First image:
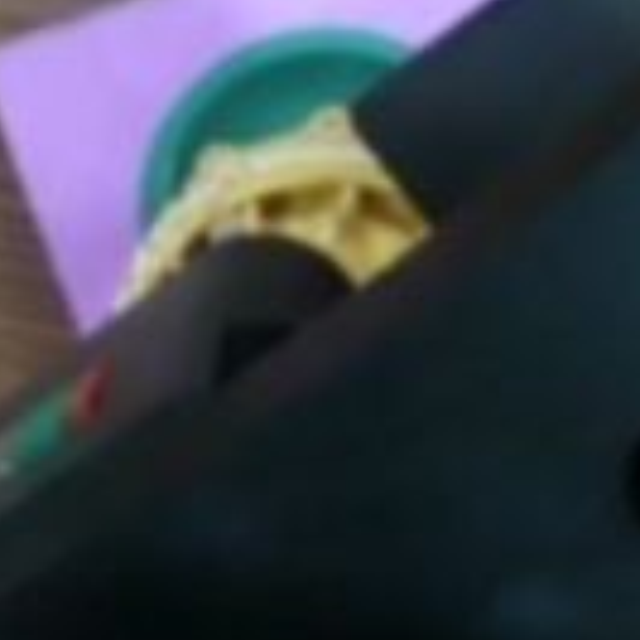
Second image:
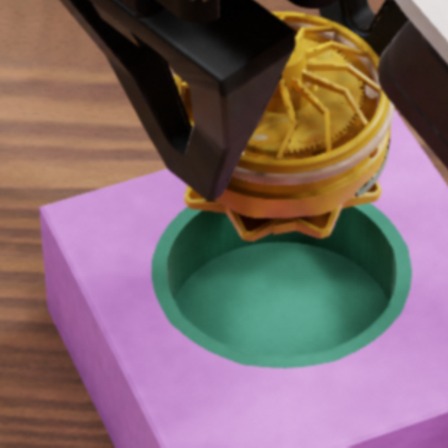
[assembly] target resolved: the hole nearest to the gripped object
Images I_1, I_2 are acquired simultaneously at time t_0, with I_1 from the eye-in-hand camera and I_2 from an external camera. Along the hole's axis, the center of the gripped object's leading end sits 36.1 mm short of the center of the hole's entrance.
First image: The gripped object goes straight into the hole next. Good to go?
Not yet. Tilt the gripped object's tail end 3° nearer to the camera, pivoting on its leading end. Then slide it straight in.
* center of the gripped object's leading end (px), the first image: (326, 289)
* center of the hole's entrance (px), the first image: (328, 218)
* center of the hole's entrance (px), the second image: (281, 269)
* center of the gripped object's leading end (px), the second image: (279, 161)
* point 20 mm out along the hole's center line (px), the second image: (282, 210)
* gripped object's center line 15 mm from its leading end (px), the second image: (280, 116)
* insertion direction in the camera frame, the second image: [0.00, 0.76, 0.65]
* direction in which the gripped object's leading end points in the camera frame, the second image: [-0.01, 0.72, 0.69]
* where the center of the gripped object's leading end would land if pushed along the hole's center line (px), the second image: (279, 270)
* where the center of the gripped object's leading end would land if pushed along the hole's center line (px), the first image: (323, 220)
